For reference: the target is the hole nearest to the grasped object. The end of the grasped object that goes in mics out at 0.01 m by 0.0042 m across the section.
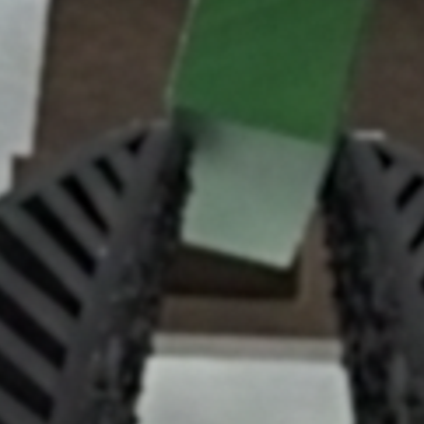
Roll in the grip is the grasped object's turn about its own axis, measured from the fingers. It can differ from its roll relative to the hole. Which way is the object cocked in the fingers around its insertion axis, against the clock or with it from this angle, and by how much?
With the clock, 11.7°
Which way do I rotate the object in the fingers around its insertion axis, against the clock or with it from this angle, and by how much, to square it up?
Against the clock, 11.7°
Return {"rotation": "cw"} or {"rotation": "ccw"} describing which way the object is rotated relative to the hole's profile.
{"rotation": "cw"}
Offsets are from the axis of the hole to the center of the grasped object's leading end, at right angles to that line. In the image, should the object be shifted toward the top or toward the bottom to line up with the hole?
Toward the top
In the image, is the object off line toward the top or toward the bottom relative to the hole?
Toward the bottom
